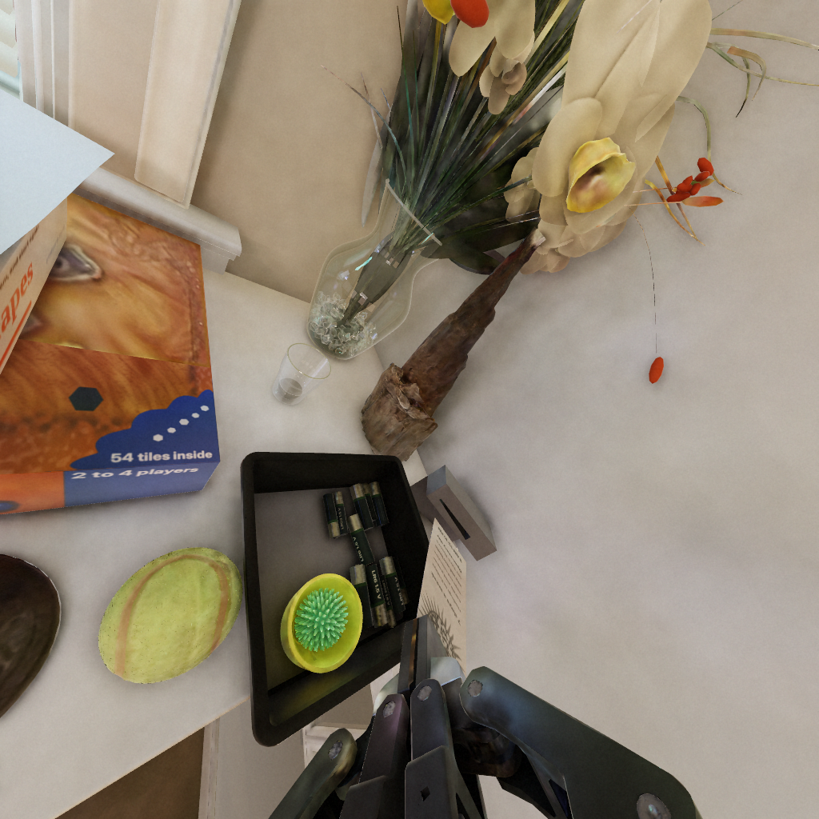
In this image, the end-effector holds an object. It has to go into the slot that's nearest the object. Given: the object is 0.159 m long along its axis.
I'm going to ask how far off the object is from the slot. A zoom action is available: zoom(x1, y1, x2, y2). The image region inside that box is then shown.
zoom(260, 390, 640, 770)
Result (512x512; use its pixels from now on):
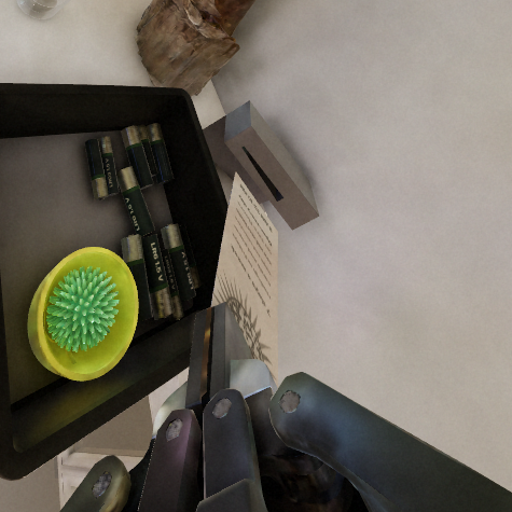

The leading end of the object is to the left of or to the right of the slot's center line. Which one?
Left

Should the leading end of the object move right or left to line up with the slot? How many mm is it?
Right, 6.6 mm

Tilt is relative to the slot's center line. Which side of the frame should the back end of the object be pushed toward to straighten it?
Right

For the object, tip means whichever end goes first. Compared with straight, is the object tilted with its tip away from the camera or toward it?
It's tilted with its tip away from the camera.

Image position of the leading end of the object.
(256, 201)

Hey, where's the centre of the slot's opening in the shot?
(263, 173)

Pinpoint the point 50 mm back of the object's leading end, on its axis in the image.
(254, 237)

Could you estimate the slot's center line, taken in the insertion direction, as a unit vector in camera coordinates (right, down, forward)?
[0.10, -0.23, 0.97]

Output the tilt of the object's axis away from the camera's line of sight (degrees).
23.6 degrees

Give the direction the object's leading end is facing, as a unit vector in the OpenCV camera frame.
[0.17, 0.01, 0.99]

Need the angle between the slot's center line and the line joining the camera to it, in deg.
34.5 degrees

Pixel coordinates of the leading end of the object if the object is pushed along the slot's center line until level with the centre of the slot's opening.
(255, 174)
